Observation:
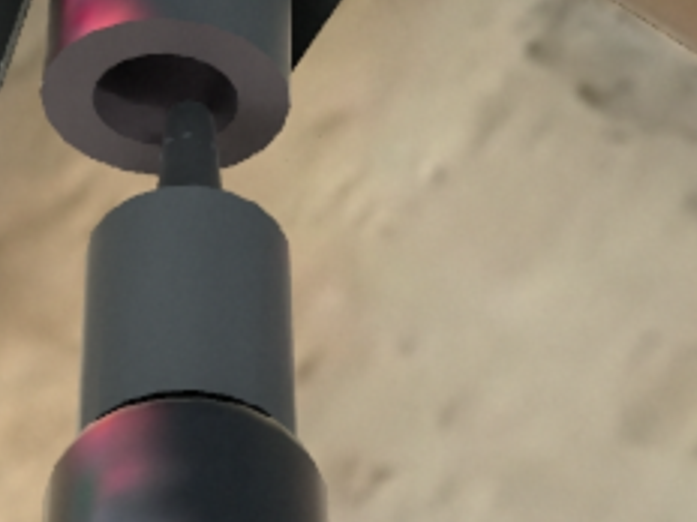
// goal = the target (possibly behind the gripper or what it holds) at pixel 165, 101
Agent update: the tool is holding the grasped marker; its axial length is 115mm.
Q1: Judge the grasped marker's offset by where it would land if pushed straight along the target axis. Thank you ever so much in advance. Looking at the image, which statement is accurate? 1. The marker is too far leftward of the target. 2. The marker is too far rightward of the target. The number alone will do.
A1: 2
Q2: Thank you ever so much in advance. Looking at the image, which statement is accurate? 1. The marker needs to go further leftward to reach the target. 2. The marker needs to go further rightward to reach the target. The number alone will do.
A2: 1
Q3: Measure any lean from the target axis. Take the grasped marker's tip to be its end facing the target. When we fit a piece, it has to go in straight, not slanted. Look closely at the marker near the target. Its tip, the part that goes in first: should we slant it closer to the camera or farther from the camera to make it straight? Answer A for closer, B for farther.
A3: A
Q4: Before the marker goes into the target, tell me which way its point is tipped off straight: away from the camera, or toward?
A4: Away
